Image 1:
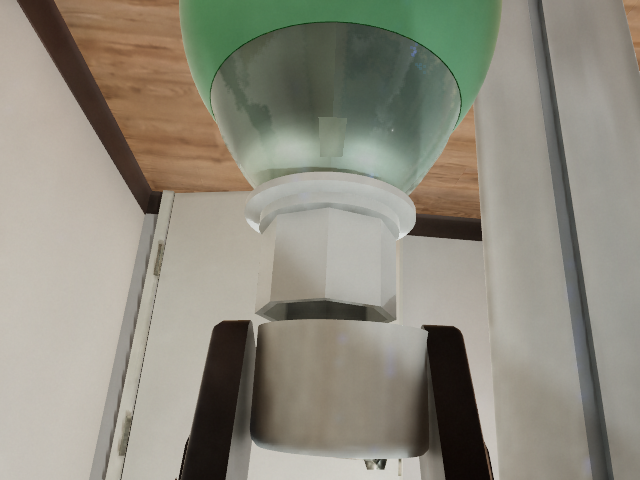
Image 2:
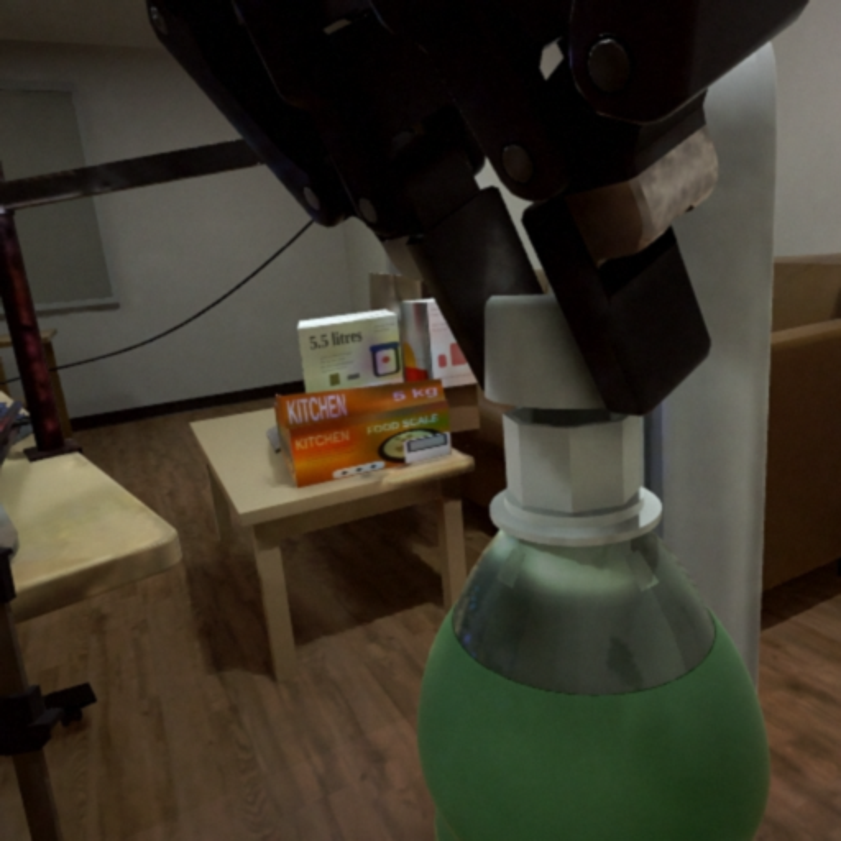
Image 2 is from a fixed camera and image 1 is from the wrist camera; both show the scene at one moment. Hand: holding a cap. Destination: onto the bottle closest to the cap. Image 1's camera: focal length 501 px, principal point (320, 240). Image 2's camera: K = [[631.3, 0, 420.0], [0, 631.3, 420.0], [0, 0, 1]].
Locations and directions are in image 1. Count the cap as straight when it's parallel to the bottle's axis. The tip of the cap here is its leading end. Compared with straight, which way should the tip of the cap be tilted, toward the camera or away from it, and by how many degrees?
Away from the camera, 5°
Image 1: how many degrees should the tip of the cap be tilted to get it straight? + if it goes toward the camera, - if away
-5°
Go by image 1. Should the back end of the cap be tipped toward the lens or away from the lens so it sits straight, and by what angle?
Toward the lens, 5°
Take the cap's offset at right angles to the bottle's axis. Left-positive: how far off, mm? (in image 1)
-3 mm
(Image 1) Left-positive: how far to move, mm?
3 mm
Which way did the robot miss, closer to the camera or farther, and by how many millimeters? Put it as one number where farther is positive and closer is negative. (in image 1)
+2 mm
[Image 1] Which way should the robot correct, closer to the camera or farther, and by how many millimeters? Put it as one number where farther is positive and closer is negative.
-2 mm
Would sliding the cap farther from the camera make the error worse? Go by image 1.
Yes
